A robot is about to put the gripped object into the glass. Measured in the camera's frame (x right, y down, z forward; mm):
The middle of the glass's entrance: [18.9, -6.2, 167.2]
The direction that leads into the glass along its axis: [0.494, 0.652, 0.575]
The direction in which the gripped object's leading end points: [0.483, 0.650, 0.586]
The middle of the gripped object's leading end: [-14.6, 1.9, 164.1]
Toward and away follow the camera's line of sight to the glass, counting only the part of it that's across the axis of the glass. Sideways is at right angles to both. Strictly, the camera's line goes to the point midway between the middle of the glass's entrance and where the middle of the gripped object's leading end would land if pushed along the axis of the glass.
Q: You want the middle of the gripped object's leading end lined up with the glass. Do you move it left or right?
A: right
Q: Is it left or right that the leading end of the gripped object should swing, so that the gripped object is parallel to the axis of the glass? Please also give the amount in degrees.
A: 0°
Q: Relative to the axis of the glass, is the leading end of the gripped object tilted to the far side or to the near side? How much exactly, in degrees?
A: far side, 1°
